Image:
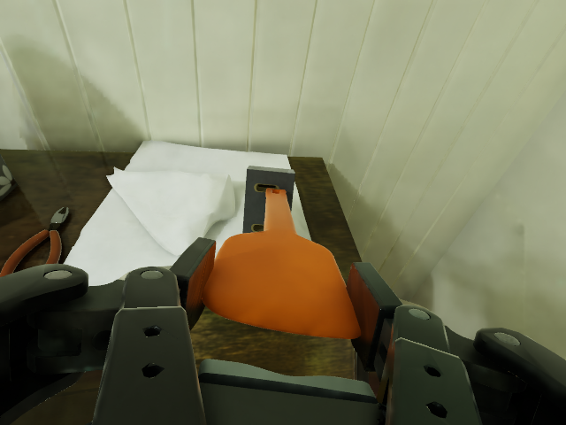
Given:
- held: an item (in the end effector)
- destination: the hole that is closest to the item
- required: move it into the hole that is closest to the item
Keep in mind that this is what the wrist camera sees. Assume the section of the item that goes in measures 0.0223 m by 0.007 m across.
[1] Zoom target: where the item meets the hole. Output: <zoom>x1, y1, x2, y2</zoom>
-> <zoom>220, 150, 320, 250</zoom>
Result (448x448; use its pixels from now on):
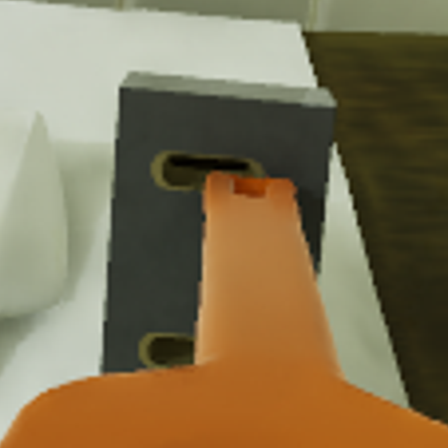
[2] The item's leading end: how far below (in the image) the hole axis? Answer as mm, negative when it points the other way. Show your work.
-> Leading end at x=250, y=187, hole at x=207, y=173
Gap along the axis ≈ 1.6 mm
Pushed straight in, it lands at x=250, y=186
Its miss has a component of 12.3 px down in the image
Scale that way ≈ 3.97 px/mm
Offset = 12.3 / 3.97 = 3.1 mm
Answer: 3.1
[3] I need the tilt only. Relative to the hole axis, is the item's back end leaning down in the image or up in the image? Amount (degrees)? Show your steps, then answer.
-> Leading end at x=250, y=187
50 mm back along its center line: x=252, y=227
If it were straight, that would be at x=252, y=230
The difference has a component of 3.0 px up in the image
At about 4.57 px/mm, that's 3.0 / 4.57 = 0.7 mm
Its back end leans asin(0.7 / 50) = 1° that way, so its leading end points down in the image
Answer: 1° up
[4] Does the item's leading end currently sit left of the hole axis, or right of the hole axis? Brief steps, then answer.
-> Leading end at x=250, y=187, hole at x=207, y=173
Gap along the axis ≈ 1.6 mm
Pushed straight in, it lands at x=250, y=186
Its miss has a component of 42.0 px right
Scale that way ≈ 4.02 px/mm
Offset = 42.0 / 4.02 = 10.4 mm
Answer: Right
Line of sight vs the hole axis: 10°
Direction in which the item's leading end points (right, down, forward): [-0.03, -0.24, 0.97]
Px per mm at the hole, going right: 4.0
